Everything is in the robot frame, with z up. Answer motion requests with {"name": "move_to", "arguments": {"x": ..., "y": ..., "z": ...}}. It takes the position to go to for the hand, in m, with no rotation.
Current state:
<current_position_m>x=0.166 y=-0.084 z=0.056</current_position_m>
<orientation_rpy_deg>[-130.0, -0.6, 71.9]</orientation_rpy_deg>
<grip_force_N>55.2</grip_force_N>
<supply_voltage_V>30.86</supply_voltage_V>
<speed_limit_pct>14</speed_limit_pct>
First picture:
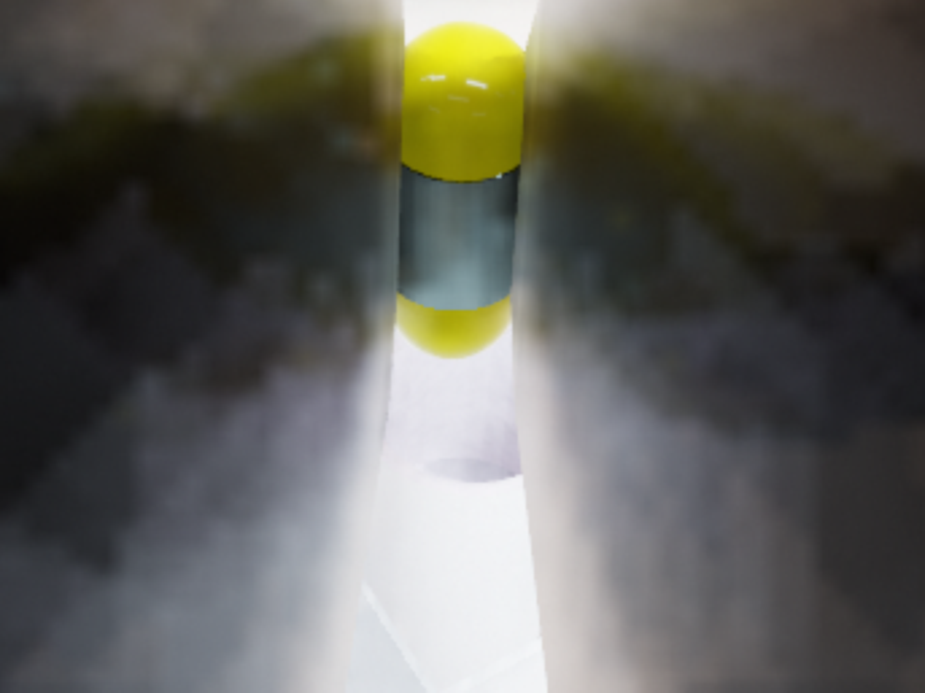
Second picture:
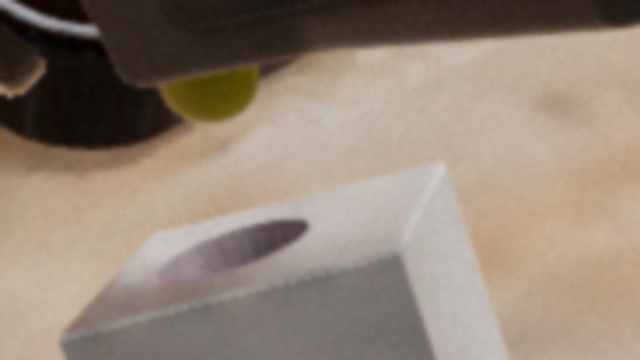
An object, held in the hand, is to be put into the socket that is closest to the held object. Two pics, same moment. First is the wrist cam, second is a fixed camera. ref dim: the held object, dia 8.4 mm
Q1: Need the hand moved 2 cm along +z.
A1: {"name": "move_to", "arguments": {"x": 0.166, "y": -0.084, "z": 0.076}}

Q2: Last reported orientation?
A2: [-130.0, -0.6, 71.9]
